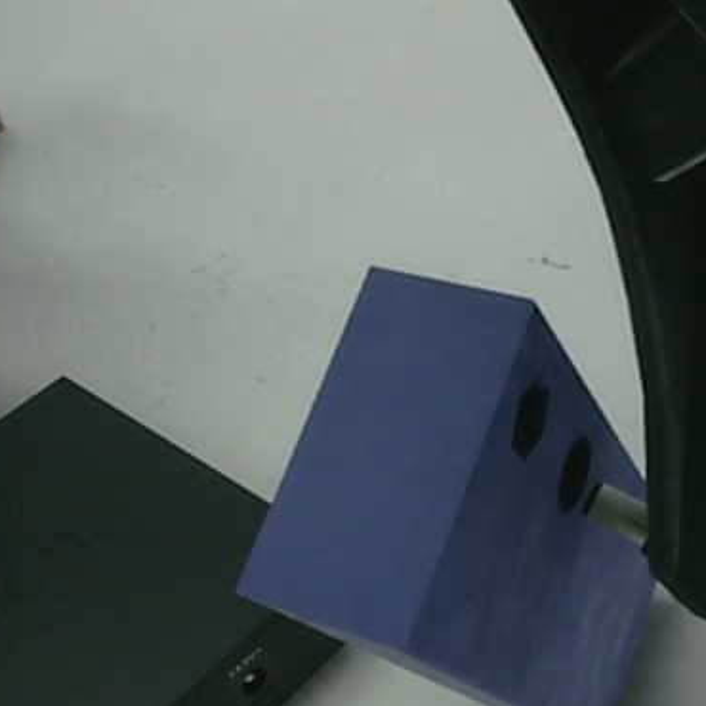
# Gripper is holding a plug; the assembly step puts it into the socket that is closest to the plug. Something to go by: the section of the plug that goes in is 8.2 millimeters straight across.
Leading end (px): [589, 496]
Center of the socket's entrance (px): [575, 474]
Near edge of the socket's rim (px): [562, 470]
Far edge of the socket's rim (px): [587, 478]
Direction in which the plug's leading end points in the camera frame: [-0.88, -0.45, 0.18]
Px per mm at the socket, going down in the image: 6.8
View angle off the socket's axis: 71 deg
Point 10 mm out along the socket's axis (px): [638, 491]
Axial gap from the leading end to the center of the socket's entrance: 0.0035 m
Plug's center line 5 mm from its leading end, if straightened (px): [621, 505]
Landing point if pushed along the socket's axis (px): [567, 490]
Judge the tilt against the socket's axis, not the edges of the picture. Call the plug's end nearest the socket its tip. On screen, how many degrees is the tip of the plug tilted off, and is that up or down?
12°, up
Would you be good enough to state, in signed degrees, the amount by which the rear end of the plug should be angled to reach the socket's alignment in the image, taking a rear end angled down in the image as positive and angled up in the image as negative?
-12°
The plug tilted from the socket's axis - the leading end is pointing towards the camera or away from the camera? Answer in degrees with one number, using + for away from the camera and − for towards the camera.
-14
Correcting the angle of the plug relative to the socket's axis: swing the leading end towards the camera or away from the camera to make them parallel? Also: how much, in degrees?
Away, 14 deg
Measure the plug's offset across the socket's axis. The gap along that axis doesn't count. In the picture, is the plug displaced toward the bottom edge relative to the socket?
Yes
